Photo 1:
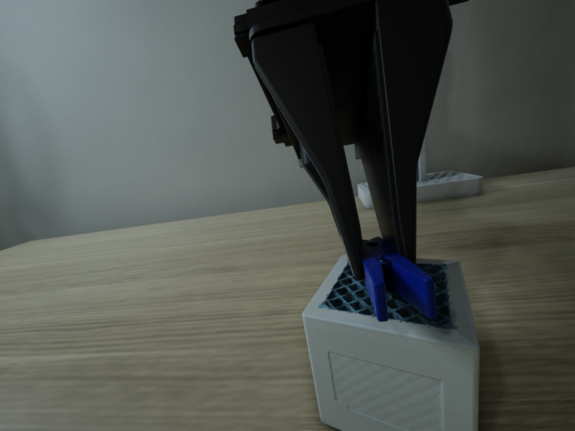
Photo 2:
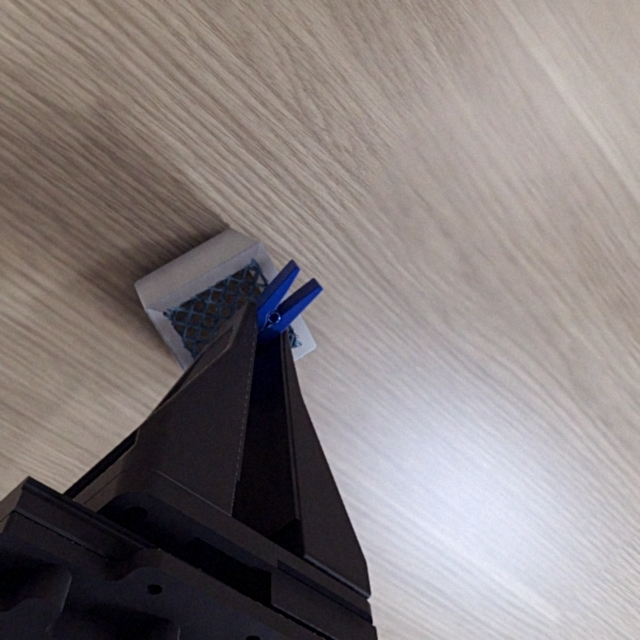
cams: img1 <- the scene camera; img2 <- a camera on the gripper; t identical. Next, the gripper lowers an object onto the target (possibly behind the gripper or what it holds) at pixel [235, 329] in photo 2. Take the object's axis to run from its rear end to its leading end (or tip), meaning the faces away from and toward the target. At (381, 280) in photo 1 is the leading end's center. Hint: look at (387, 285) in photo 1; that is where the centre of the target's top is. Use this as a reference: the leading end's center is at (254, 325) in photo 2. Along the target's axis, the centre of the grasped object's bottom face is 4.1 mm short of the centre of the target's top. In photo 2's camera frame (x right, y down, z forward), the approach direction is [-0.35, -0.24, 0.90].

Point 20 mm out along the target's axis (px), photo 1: (381, 220)
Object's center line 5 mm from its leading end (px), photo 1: (379, 263)
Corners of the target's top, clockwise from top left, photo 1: (341, 253), (460, 259), (482, 350), (299, 315)
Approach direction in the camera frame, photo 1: [0.17, 0.96, 0.24]
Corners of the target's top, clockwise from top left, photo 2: (142, 308), (261, 239), (318, 347), (211, 415)
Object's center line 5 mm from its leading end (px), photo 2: (256, 331)
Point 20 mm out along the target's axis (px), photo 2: (252, 347)
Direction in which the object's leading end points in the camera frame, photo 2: [-0.24, -0.37, 0.90]
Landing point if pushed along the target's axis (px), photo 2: (250, 322)
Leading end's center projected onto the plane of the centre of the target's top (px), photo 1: (382, 293)
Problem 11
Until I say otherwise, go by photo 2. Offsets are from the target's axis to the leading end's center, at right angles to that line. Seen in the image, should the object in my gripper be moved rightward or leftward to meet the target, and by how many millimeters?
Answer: Leftward, 4.5 mm
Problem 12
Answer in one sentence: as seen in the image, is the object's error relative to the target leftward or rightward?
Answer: Its error is rightward.
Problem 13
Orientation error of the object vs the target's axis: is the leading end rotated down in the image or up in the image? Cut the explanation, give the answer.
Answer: Up
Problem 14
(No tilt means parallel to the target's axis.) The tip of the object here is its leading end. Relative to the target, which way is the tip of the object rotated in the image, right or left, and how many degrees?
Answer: Right, 6.7 degrees
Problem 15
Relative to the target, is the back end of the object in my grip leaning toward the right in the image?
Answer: No
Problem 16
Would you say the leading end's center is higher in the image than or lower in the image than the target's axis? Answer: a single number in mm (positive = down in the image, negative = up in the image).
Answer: -1.7
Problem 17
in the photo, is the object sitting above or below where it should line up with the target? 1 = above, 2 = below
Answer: 1
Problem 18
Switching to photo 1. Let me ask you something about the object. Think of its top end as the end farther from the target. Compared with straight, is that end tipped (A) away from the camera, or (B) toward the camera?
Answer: A
